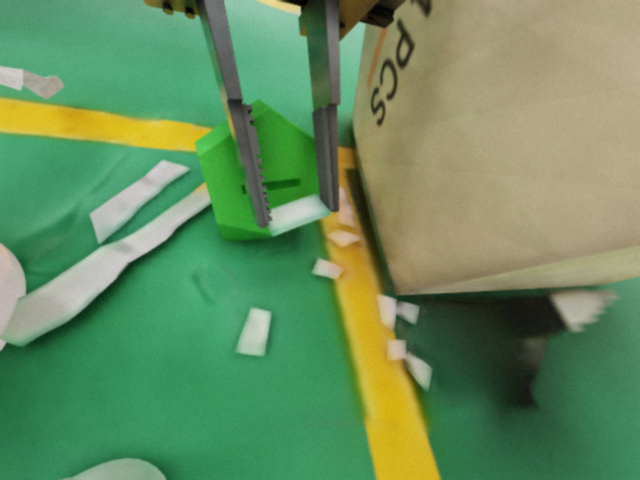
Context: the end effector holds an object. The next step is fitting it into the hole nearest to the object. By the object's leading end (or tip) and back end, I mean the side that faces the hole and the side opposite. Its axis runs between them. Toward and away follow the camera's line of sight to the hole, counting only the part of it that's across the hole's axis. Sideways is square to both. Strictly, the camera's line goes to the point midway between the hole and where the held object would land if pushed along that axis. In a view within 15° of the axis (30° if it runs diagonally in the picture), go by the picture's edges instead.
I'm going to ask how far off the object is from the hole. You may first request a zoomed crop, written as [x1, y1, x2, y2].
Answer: [200, 130, 330, 260]
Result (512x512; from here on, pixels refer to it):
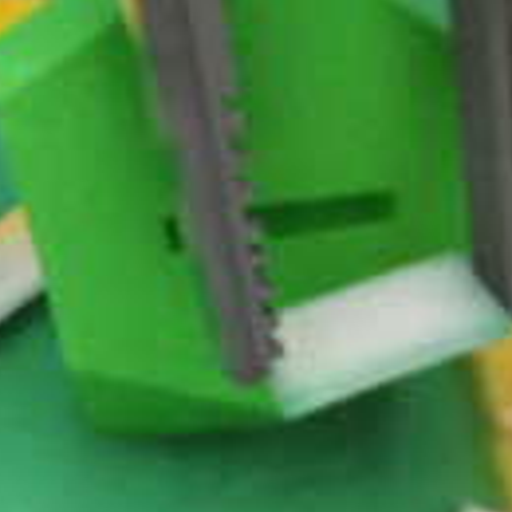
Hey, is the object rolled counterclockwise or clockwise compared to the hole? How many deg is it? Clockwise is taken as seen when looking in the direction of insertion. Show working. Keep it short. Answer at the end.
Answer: Across its leading end, its midline runs from (241, 327) to (458, 256)
Matched to the hole, that would run from (238, 311) to (458, 271)
So it's rolled about 9° counterclockwise
Answer: 9° counterclockwise
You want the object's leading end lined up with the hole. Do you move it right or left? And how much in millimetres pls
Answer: 2.2 mm left
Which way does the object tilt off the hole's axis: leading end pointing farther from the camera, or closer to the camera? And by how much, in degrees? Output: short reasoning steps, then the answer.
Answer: If it were straight, the object would be seen about 39° from end-on
It's seen about 40° from end-on
Its back end leans 40 - 39 = 1° farther from the camera, so its leading end points closer to the camera
Answer: 1° closer
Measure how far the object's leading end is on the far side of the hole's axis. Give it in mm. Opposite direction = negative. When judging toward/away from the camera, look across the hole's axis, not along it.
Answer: 3.6
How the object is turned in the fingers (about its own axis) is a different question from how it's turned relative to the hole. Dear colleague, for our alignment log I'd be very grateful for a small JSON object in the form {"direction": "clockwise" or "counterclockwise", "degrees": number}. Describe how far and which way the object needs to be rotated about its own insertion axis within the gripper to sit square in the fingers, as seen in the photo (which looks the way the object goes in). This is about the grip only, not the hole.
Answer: {"direction": "clockwise", "degrees": 9}
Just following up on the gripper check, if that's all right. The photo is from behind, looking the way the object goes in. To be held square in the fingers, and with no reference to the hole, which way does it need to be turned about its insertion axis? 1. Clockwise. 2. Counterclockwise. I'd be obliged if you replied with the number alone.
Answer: 1
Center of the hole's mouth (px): (287, 219)
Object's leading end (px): (355, 290)
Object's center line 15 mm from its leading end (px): (393, 344)
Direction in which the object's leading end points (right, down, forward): [-0.47, -0.65, 0.60]
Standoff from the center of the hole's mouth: 21.9 mm
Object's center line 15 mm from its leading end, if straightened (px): (392, 342)
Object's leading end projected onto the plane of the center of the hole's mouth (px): (308, 226)
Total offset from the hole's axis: 4.2 mm
